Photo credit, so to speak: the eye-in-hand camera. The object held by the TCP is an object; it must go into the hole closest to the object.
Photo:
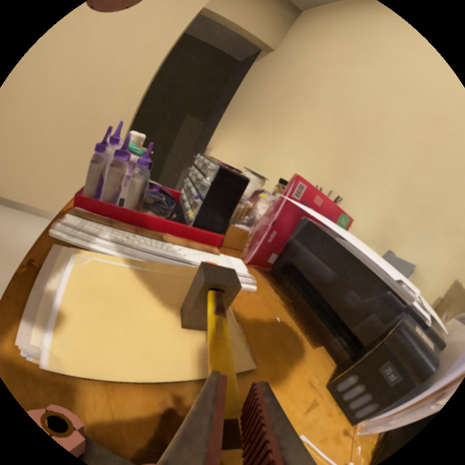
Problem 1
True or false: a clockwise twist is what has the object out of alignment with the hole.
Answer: False

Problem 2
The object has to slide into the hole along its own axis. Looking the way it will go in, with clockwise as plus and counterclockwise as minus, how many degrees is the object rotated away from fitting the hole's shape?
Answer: -11°

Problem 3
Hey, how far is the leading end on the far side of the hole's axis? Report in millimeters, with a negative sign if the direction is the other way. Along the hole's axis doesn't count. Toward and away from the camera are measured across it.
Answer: -2.3

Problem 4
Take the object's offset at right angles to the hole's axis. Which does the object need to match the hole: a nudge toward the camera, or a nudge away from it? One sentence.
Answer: It needs a nudge away from the camera.

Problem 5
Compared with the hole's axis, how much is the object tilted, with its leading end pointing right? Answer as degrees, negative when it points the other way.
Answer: 5

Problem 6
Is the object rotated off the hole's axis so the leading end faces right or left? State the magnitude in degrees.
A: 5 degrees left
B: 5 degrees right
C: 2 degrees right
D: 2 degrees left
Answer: B

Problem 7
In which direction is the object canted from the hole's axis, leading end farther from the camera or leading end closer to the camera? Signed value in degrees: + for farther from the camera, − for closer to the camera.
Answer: 14

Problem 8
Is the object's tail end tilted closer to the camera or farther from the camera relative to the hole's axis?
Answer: closer

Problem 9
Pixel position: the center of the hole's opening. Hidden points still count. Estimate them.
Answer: [215, 292]

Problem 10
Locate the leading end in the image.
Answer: [215, 293]

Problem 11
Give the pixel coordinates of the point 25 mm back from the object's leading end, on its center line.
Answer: [216, 311]

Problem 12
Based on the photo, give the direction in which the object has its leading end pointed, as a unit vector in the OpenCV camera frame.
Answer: [-0.12, -0.25, 0.96]

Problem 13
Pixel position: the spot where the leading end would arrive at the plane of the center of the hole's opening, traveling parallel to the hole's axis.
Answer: [214, 291]

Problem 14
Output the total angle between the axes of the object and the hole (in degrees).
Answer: 15
